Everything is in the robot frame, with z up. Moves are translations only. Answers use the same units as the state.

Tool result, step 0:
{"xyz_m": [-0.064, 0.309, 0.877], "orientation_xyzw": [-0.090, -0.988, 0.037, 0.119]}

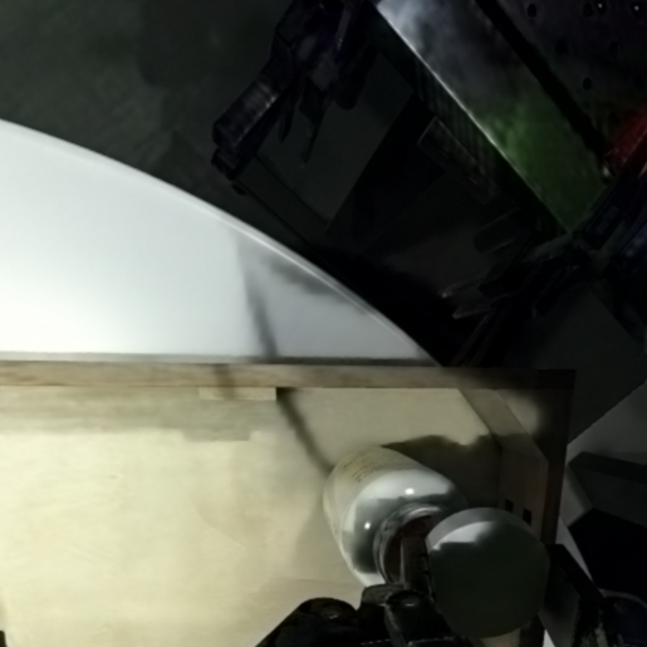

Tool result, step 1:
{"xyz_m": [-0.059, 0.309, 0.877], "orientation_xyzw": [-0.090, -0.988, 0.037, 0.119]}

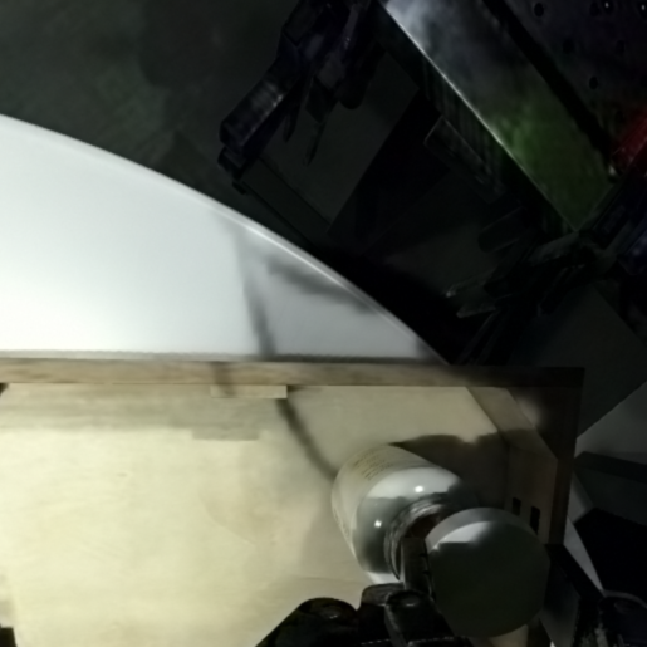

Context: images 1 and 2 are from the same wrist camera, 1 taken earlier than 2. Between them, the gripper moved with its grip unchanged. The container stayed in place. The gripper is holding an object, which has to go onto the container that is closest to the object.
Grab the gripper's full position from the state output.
[-0.059, 0.309, 0.877]

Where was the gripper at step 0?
[-0.064, 0.309, 0.877]

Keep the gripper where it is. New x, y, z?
[-0.059, 0.309, 0.877]
